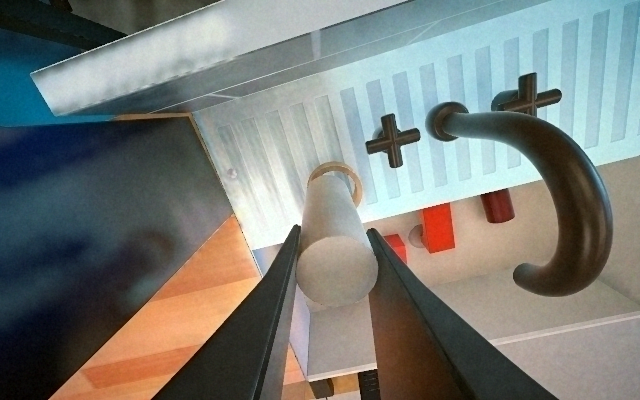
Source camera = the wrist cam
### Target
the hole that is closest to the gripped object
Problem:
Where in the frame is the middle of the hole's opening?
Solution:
(334, 193)
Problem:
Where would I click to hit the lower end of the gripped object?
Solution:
(327, 195)
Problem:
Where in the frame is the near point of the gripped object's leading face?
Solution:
(324, 174)
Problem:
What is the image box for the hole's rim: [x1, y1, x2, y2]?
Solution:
[312, 170, 357, 213]
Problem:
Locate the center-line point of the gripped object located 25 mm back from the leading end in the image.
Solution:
(328, 208)
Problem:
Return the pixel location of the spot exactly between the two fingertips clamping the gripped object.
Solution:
(330, 230)
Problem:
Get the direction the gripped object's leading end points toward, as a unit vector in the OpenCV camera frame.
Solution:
[-0.01, -0.32, 0.95]
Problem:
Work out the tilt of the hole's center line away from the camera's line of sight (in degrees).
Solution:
18
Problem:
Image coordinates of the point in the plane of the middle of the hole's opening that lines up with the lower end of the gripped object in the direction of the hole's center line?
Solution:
(326, 191)
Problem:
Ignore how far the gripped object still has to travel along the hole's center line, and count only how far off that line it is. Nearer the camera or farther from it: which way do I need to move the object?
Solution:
Farther from it.
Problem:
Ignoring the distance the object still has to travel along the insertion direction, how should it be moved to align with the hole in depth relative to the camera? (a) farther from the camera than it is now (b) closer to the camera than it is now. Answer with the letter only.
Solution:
a
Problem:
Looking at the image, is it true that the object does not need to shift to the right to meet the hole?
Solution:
No
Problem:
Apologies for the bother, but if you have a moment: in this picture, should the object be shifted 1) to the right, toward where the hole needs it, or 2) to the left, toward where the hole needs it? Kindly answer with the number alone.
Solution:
1
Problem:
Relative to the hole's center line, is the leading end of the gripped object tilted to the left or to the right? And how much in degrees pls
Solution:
1° left
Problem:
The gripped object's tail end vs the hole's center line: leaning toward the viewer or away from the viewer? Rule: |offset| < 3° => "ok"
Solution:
ok
